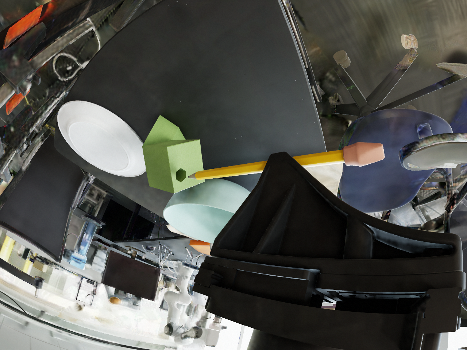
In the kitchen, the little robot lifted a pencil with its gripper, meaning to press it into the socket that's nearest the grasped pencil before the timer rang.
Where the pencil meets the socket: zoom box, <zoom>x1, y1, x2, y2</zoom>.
<zoom>130, 120, 230, 220</zoom>
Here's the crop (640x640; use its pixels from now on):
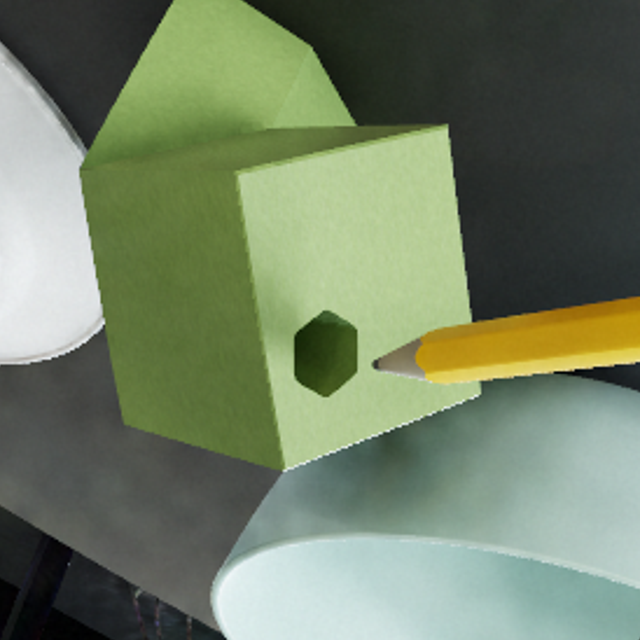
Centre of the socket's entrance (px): [326, 353]
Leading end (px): [375, 365]
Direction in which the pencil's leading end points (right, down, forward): [-0.75, 0.09, 0.65]
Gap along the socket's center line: 15 mm
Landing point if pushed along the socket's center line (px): [317, 354]
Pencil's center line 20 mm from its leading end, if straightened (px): [464, 381]
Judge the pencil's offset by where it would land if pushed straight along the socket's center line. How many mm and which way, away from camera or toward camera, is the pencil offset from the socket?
2 mm toward the camera.
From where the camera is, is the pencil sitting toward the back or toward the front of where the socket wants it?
front
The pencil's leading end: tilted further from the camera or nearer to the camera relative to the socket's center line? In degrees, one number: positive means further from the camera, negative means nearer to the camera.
3
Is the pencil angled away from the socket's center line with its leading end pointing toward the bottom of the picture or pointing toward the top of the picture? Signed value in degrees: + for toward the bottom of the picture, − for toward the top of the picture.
11
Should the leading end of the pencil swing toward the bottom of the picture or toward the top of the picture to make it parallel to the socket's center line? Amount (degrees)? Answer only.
11° up
